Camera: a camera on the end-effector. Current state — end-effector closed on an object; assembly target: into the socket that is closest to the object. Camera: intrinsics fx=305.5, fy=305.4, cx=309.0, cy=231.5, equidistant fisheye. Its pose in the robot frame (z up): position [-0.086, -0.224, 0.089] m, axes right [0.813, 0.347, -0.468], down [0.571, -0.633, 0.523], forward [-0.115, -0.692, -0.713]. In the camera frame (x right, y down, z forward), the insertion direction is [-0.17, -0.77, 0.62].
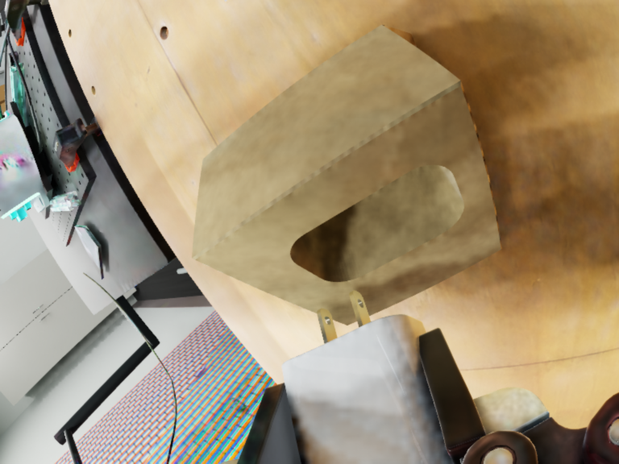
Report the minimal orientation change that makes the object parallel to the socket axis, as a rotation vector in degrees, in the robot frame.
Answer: [1, -2, -1]
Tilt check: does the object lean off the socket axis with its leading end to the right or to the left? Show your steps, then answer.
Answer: Leading end at (338, 301)
50 mm back along its center line: (383, 457)
If it were straight, that would be at (375, 459)
The difference has a component of 7.5 px to the right
At about 3.77 px/mm, that's 7.5 / 3.77 = 2.0 mm
Its back end leans asin(2.0 / 50) = 2° that way, so its leading end points to the left
Answer: Left
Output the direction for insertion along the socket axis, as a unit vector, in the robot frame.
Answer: [-0.65, 0.00, -0.76]
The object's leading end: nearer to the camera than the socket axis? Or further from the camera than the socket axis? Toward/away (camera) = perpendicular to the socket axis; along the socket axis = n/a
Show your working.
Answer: Leading end at (338, 301), socket at (381, 233)
Gap along the axis ≈ 1.5 mm
Pushed straight in, it lands at (337, 296)
Its miss has a component of 46.6 px further from the camera
Scale that way ≈ 1.73 px/mm
Offset = 46.6 / 1.73 = 26.9 mm
Answer: Further
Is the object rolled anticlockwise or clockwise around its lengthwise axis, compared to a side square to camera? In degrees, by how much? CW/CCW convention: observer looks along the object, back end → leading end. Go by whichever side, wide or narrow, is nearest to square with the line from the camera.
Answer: 28 deg anticlockwise
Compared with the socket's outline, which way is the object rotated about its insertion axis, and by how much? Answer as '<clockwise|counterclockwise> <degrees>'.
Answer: counterclockwise 4
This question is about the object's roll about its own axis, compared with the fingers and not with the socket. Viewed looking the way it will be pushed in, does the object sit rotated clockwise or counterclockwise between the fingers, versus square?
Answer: counterclockwise
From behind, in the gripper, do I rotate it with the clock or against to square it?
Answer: with
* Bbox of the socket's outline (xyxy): [290, 165, 464, 281]
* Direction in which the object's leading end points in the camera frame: [-0.20, -0.75, 0.63]
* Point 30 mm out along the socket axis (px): (423, 350)
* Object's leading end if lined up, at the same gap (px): (383, 238)
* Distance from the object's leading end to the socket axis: 31.7 mm
